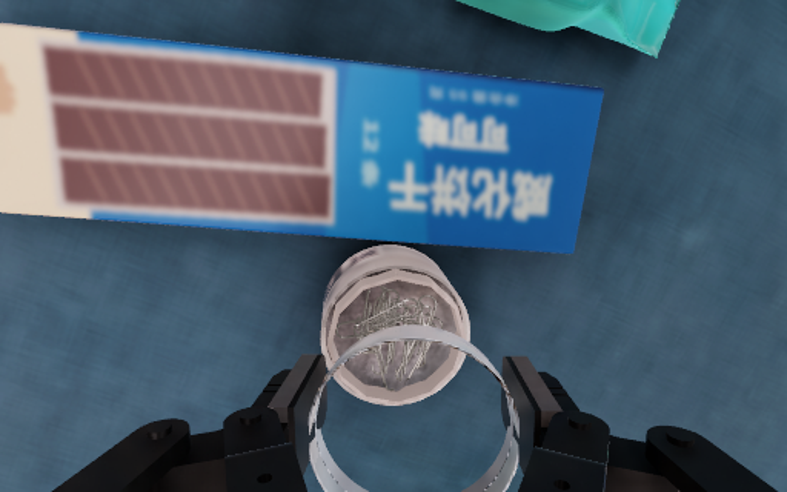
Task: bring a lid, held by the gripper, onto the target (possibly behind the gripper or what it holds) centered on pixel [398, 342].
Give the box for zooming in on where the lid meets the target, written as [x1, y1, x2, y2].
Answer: [240, 122, 610, 492]
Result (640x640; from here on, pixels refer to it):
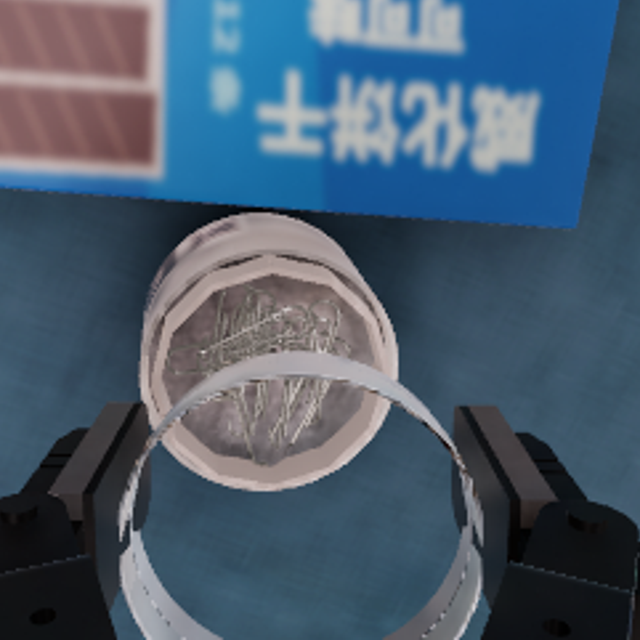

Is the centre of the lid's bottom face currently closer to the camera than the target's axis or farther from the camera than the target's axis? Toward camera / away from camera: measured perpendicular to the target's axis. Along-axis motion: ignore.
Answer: farther

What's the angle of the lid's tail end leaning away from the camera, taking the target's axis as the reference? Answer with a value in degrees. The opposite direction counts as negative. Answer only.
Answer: -7

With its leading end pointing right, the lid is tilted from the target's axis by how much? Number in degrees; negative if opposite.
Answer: 7

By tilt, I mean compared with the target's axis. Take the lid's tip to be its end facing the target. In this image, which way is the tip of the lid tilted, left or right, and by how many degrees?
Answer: Right, 7 degrees

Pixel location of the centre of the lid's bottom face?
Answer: [299, 509]

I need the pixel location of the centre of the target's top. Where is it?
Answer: [273, 382]

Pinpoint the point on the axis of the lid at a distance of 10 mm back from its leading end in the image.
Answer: [299, 540]

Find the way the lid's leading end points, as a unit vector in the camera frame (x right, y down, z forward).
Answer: [0.04, -0.15, 0.99]

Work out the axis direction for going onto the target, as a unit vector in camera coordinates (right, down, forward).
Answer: [-0.11, -0.23, 0.97]

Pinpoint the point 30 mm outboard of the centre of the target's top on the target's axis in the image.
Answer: [293, 455]

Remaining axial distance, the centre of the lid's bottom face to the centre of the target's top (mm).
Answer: 33 mm

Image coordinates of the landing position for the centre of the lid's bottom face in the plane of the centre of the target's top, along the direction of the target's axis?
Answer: [276, 419]

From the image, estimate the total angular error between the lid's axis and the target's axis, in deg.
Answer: 10

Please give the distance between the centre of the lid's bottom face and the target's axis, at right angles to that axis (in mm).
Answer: 9
